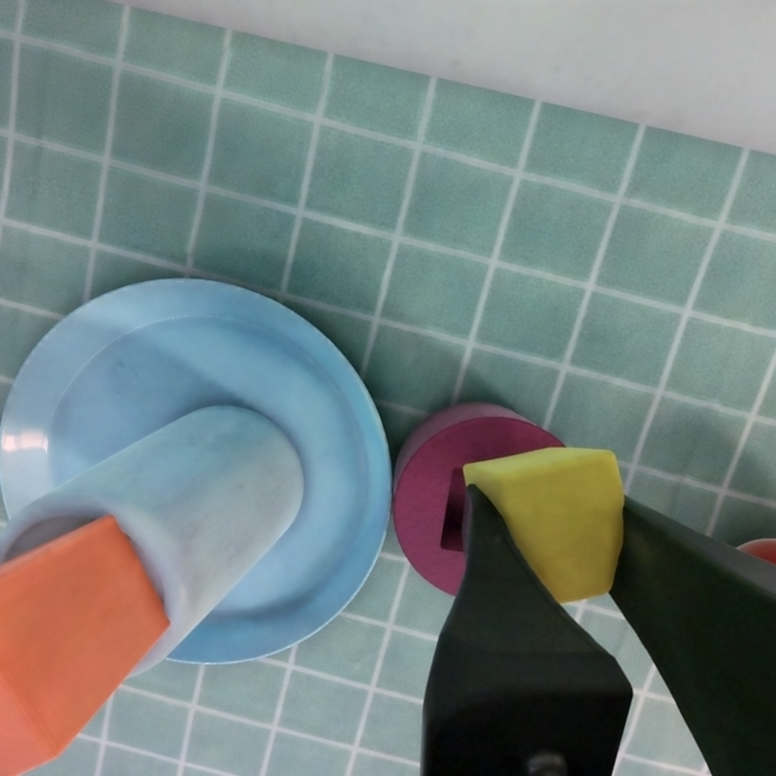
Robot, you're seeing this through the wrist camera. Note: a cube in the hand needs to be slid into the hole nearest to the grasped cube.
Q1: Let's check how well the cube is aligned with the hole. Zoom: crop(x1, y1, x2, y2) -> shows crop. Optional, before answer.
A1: crop(370, 280, 670, 580)
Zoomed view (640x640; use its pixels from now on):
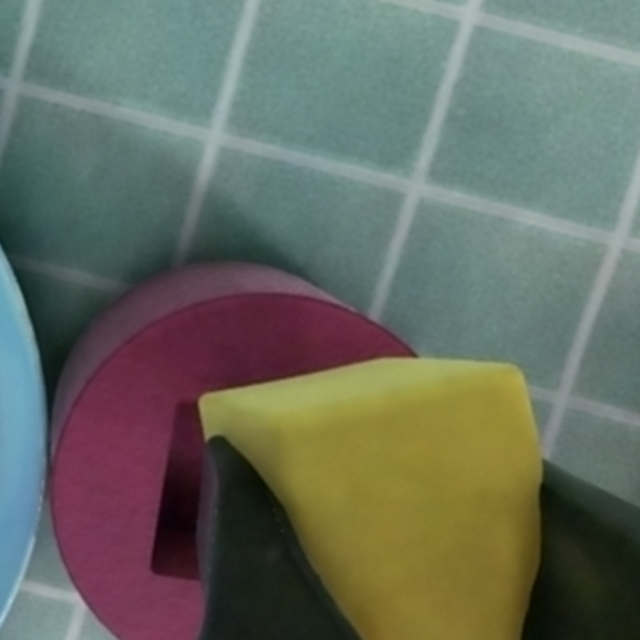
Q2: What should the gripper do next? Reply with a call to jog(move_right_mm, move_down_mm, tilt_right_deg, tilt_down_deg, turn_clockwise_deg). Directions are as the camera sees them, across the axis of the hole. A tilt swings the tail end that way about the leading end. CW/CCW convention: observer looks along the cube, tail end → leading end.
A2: jog(-4.2, 12.3, -6, 15, 16)
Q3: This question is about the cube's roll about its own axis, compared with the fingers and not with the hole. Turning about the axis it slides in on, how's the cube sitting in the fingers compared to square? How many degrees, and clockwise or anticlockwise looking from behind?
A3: 9 degrees anticlockwise
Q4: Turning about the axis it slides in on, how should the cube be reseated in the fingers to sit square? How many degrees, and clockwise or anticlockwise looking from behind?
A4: 9 degrees clockwise
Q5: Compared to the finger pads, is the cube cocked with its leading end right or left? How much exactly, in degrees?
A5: 5° left
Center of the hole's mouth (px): (259, 498)
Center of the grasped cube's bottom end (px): (316, 479)
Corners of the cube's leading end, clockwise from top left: (194, 390), (392, 356), (439, 569), (235, 610)
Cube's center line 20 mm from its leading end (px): (378, 504)
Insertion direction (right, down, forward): [0.03, -0.12, 0.99]
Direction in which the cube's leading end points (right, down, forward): [-0.07, 0.15, 0.99]
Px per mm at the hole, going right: 5.3
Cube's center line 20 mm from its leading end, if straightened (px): (364, 544)
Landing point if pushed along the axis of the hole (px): (284, 436)
